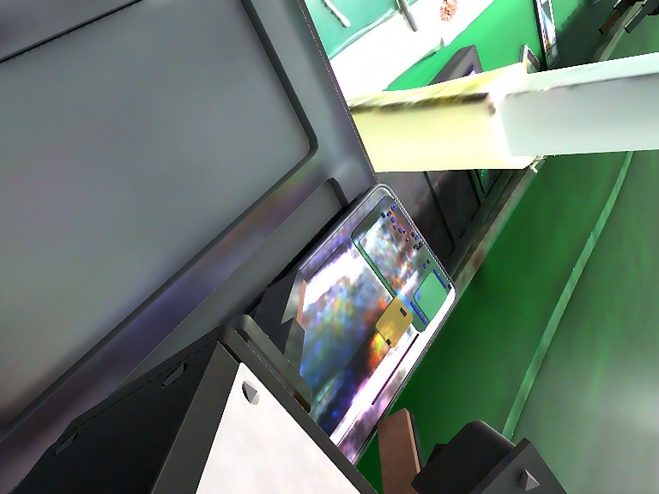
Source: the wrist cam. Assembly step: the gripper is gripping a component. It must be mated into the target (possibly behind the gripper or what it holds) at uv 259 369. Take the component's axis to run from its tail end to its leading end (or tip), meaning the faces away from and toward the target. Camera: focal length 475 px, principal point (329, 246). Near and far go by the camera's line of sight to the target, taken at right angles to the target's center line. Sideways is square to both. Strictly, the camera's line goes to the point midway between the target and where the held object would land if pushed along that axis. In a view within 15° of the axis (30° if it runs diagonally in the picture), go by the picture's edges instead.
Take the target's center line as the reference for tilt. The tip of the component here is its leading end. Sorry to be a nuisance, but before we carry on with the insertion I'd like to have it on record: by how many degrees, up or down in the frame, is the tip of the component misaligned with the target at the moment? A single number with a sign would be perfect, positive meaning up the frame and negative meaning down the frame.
-6°
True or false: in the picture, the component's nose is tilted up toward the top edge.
False
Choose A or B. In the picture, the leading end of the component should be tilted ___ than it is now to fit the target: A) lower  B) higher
B
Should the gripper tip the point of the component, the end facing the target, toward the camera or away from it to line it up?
Toward the camera
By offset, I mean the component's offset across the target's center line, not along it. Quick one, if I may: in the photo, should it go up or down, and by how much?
Down, 13.0 mm
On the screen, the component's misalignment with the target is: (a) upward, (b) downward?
(a) upward
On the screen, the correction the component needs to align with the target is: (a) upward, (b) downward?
(b) downward
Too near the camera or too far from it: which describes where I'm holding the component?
Too far from it.
